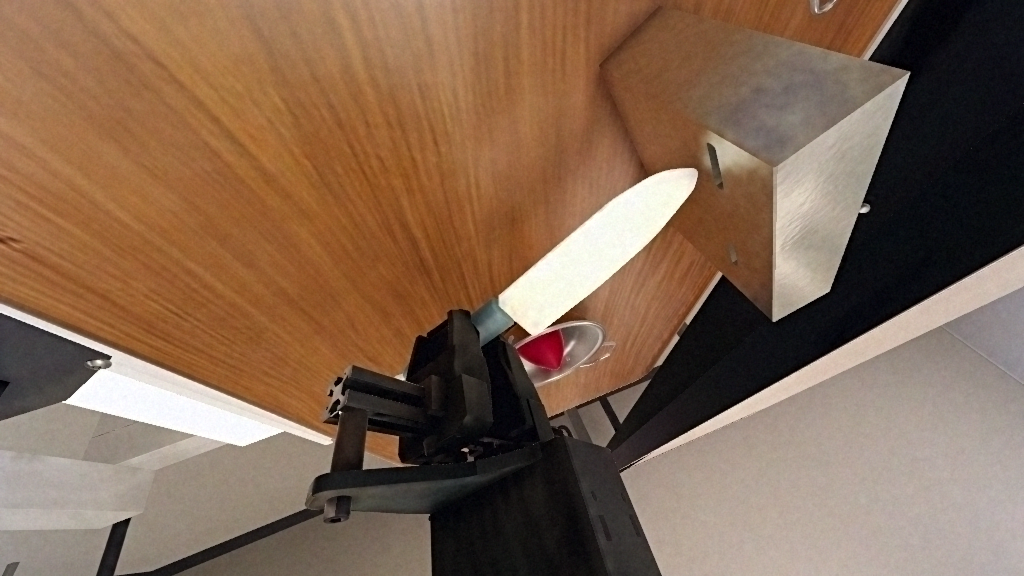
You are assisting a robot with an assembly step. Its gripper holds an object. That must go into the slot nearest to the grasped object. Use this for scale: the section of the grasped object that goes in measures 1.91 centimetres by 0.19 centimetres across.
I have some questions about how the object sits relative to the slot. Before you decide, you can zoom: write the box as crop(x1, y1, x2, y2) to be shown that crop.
crop(570, 100, 790, 320)
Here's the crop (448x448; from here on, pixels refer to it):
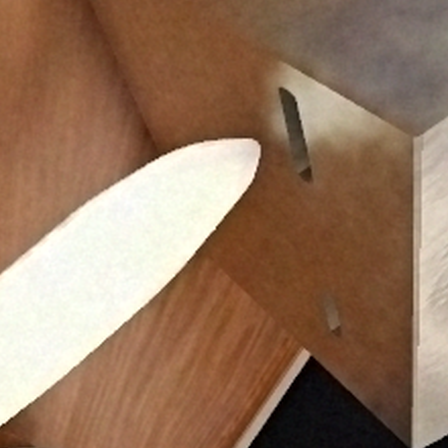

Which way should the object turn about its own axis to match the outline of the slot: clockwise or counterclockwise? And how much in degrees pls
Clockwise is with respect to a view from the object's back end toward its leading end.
21° clockwise

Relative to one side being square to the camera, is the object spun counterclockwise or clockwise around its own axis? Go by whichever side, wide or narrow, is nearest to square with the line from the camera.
Clockwise

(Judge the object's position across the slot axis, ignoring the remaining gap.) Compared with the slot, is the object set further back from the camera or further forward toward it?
Further back

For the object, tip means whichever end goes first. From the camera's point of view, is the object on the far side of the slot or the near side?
The far side

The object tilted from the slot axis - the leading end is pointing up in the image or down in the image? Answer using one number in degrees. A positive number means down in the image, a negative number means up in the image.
0

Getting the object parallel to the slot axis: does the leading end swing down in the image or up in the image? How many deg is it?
0°

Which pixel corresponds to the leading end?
(258, 145)

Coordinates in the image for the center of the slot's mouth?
(297, 139)

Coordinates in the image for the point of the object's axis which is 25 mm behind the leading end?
(125, 246)

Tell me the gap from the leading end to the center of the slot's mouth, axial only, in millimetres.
2

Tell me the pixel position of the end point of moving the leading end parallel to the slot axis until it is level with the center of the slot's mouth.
(269, 137)
